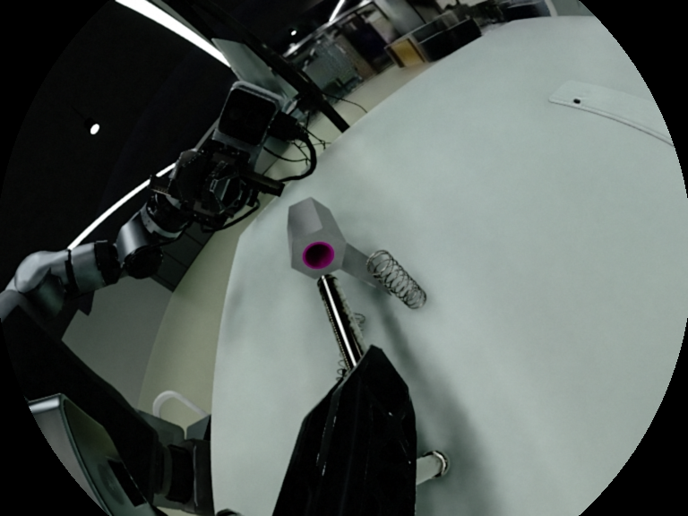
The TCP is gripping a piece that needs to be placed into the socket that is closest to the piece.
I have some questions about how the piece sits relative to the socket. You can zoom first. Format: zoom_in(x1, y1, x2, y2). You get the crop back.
zoom_in(250, 210, 390, 350)
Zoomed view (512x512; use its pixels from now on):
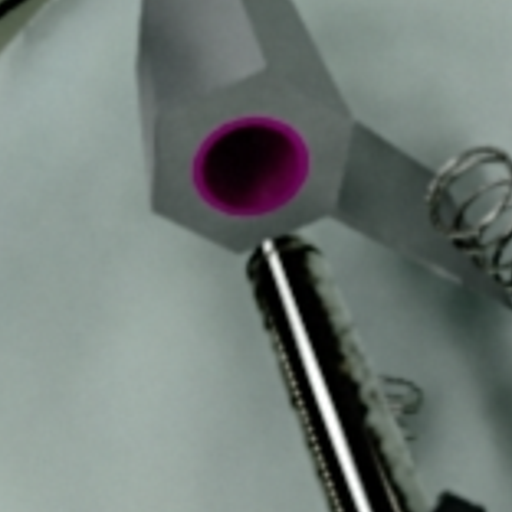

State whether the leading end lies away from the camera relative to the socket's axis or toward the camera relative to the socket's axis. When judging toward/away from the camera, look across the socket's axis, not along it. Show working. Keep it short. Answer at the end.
Leading end at (282, 261), socket at (251, 168)
Gap along the axis ≈ 14.8 mm
Pushed straight in, it lands at (265, 205)
Its miss has a component of 40.2 px away from the camera
Scale that way ≈ 5.01 px/mm
Offset = 40.2 / 5.01 = 8.0 mm
Answer: Away

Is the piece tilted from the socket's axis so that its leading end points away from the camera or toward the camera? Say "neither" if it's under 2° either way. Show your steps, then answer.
If it were straight, the piece would be seen about 40° from end-on
It's seen about 48° from end-on
Its back end leans 48 - 40 = 8° away from the camera, so its leading end points toward the camera
Answer: Toward

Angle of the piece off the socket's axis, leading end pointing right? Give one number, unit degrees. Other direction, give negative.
-3
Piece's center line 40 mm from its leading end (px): (369, 484)
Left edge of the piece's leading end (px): (245, 274)
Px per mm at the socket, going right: 6.3
